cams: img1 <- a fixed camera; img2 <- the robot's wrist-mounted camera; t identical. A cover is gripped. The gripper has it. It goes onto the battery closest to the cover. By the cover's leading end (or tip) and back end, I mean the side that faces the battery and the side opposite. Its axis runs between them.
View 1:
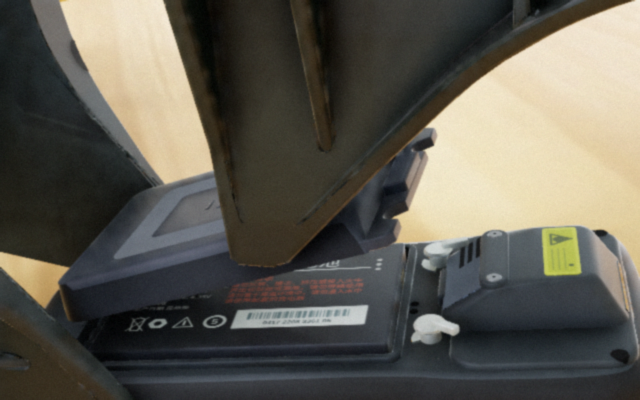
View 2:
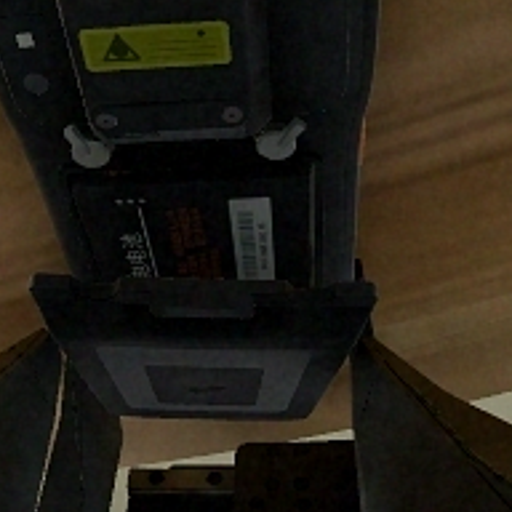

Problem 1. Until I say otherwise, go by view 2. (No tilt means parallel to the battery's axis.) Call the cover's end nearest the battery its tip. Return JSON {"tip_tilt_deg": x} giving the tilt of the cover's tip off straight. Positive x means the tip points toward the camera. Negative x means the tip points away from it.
{"tip_tilt_deg": 14.0}
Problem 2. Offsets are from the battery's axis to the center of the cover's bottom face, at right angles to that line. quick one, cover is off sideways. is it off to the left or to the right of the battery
to the right
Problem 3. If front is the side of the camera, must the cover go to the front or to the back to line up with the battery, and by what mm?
To the back, 2 mm.
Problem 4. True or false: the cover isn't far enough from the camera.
True
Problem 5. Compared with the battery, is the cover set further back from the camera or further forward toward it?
Further forward
